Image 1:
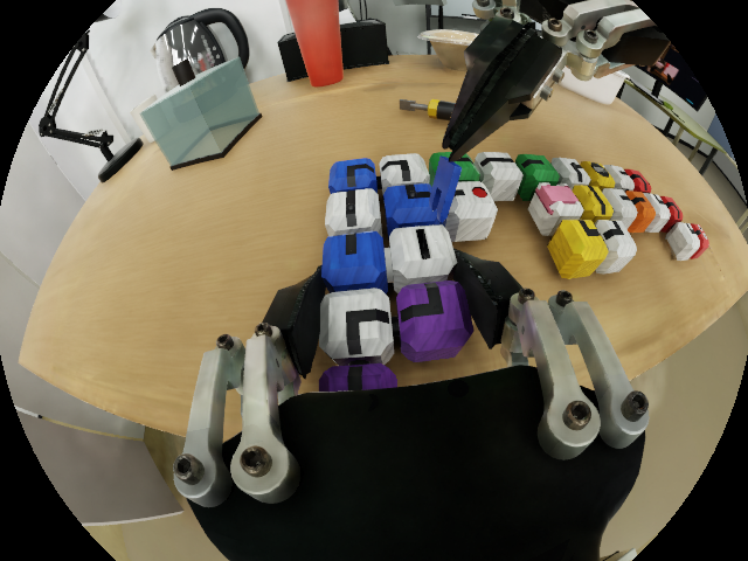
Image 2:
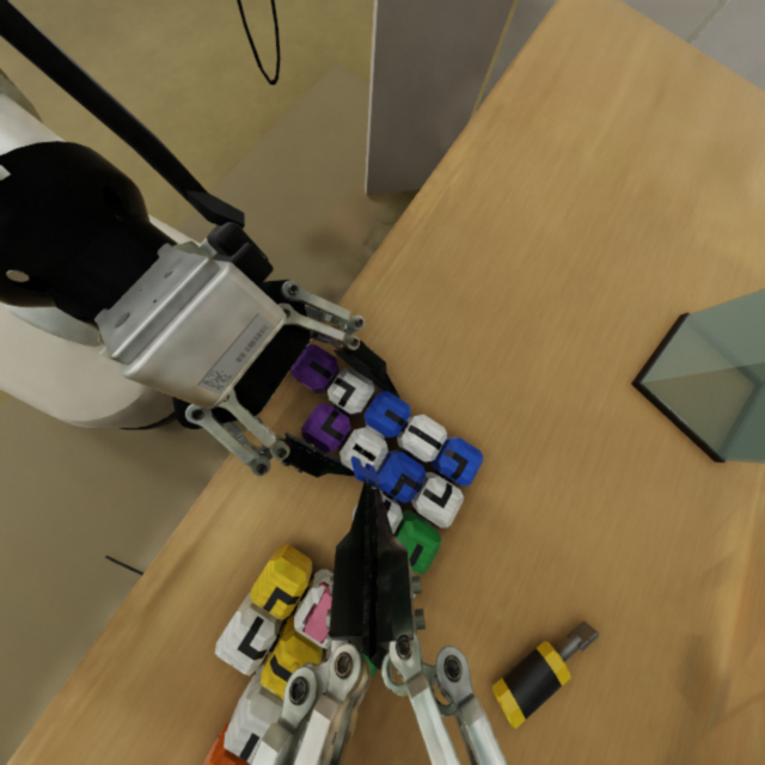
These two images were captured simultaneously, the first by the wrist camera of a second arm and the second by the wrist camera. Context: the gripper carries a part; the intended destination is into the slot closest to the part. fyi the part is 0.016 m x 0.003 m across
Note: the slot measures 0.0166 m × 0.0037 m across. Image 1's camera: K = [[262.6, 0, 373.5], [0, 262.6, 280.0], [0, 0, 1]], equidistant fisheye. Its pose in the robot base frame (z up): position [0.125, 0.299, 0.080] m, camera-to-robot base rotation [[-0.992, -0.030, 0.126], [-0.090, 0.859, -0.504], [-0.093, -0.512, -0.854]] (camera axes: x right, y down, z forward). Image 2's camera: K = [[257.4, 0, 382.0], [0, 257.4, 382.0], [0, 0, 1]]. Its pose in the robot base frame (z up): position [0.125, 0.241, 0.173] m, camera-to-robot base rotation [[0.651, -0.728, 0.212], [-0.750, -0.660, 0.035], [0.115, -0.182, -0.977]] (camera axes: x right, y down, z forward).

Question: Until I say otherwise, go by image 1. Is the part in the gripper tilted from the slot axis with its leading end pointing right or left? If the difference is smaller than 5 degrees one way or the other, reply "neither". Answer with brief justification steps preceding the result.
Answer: Leading end at [435, 214]
20 mm back along its center line: [449, 166]
If it were straight, that would be at [440, 174]
The difference has a component of 9.0 px right
At about 2.83 px/mm, that's 9.0 / 2.83 = 3.2 mm
Its rear end leans asin(3.2 / 20) = 9° that way, so its leading end points left
So: Left

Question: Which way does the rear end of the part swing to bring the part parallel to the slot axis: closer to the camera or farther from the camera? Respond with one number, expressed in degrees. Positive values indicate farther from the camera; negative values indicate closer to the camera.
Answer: -23

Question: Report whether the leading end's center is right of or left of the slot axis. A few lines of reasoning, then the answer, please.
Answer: Leading end at [435, 214], slot at [423, 242]
Gap along the axis ≈ 17.0 mm
Pushed straight in, it lands at [432, 242]
Its miss has a component of 9.2 px right
Scale that way ≈ 2.25 px/mm
Offset = 9.2 / 2.25 = 4.1 mm
So: Right
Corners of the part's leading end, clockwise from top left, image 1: [428, 207], [432, 207], [444, 223], [439, 223]
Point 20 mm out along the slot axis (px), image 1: [425, 209]
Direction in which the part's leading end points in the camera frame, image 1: [-0.15, 0.78, 0.61]
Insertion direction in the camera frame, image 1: [0.09, 0.51, 0.85]
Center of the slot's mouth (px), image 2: [364, 452]
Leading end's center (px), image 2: [361, 460]
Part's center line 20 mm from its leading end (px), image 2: [368, 479]
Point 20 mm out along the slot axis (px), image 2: [365, 455]
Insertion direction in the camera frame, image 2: [-0.11, 0.18, 0.98]
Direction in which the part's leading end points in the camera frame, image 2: [-0.25, -0.23, 0.94]
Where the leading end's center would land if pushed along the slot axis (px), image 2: [360, 458]
